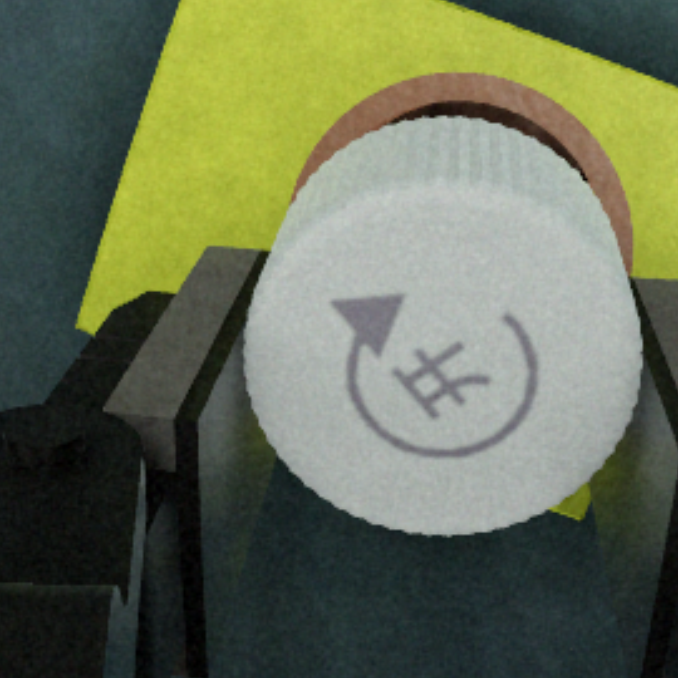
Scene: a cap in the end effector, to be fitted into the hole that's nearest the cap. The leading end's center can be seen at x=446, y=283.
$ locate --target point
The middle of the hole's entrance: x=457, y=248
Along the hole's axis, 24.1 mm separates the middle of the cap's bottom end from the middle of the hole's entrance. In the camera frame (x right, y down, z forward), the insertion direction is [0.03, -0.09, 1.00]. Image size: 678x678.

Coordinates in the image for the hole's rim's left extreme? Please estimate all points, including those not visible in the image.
x=312, y=247
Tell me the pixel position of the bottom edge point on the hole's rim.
x=458, y=391
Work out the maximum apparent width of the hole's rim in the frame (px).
293 px
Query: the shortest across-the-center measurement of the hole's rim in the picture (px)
288 px
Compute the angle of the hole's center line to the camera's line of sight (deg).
8°
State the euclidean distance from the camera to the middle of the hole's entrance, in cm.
13.2 cm
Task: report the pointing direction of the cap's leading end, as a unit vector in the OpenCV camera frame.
[-0.02, -0.32, 0.95]
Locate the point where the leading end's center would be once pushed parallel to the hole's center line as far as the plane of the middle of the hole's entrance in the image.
x=462, y=248
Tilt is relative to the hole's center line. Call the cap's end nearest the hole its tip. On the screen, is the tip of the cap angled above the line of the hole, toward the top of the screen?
Yes
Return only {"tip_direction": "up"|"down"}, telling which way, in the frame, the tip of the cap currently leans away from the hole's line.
{"tip_direction": "up"}
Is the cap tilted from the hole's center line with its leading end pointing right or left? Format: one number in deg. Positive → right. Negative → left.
-3
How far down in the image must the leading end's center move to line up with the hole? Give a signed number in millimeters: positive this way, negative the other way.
0.0
